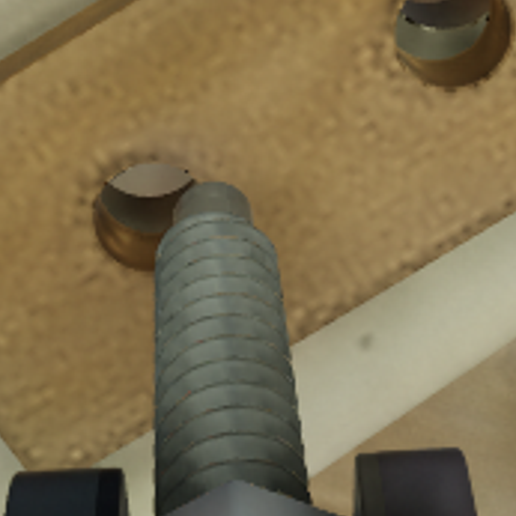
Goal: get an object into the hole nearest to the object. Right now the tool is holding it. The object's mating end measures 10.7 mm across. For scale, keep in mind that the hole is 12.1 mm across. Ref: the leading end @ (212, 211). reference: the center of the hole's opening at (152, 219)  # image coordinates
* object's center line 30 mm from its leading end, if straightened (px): (227, 400)

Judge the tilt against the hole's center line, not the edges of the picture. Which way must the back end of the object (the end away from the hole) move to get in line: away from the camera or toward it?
Toward it

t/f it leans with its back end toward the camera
false
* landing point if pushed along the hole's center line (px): (208, 164)

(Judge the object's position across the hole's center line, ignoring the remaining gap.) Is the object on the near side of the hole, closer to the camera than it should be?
Yes

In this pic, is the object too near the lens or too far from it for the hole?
Too near
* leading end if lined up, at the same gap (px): (151, 271)
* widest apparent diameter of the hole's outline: 118 px
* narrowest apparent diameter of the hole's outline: 108 px
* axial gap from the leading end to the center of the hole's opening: 10.7 mm
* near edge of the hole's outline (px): (150, 163)
